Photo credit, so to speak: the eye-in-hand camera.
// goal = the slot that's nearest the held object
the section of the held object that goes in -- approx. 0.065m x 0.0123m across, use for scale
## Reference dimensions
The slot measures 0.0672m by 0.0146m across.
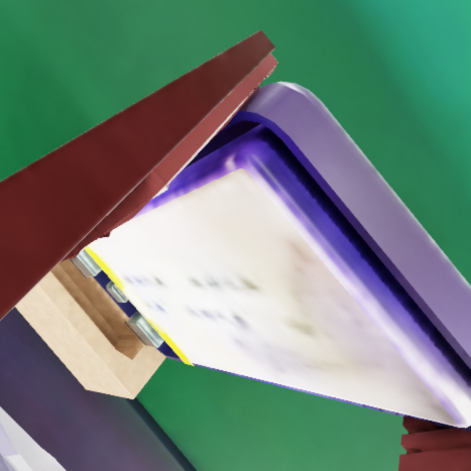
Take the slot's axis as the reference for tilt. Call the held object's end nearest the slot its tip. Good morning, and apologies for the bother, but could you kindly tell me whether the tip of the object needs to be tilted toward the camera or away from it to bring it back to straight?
Toward
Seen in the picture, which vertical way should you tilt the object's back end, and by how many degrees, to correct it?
Up, 2°
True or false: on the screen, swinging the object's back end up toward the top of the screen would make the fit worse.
False
